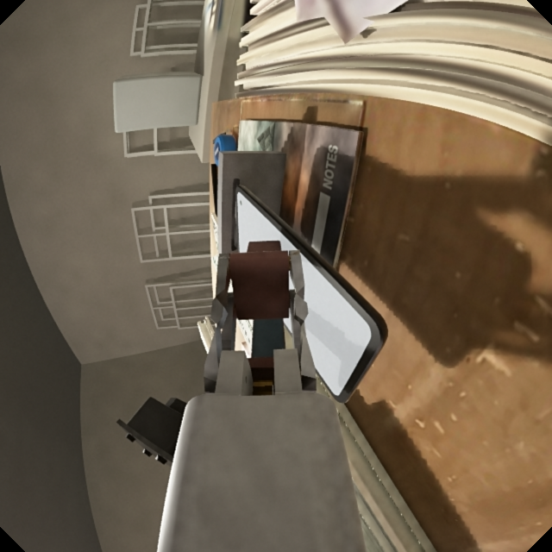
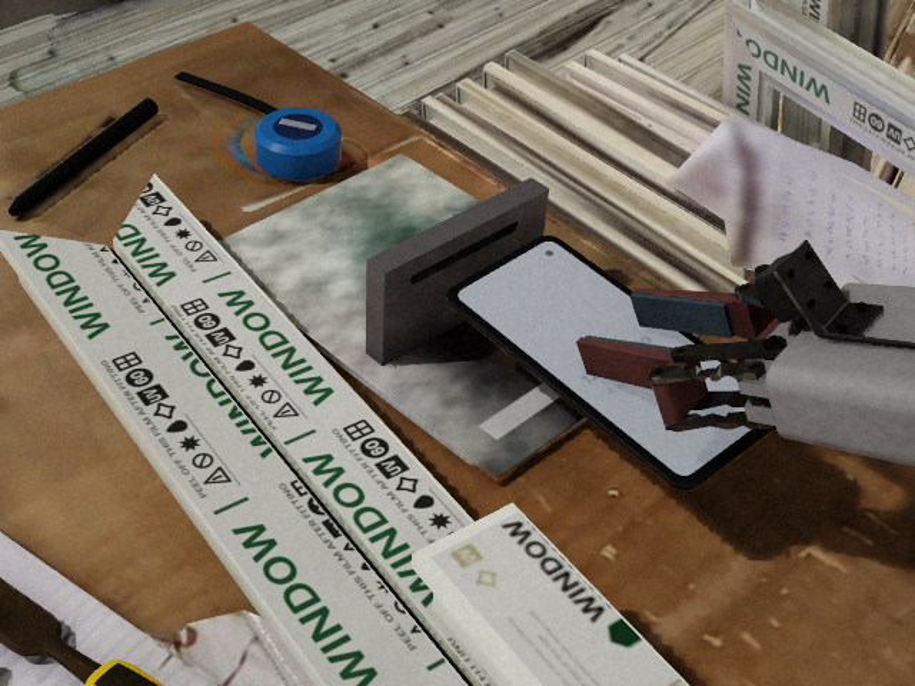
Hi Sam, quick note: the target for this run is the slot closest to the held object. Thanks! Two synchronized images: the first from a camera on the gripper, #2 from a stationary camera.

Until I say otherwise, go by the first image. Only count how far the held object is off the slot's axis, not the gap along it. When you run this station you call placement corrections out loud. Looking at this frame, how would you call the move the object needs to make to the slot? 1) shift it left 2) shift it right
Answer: 2
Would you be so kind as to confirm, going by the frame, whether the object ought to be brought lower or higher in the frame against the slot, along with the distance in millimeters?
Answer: Lower, 3 mm
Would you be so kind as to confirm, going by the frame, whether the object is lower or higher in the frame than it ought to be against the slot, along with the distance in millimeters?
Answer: Higher, 3 mm
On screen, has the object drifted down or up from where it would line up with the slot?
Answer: Up
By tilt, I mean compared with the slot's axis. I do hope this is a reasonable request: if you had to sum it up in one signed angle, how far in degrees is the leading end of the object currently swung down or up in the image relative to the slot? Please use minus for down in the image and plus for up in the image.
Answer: +3°
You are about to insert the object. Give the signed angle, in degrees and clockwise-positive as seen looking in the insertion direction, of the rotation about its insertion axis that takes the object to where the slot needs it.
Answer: +5°
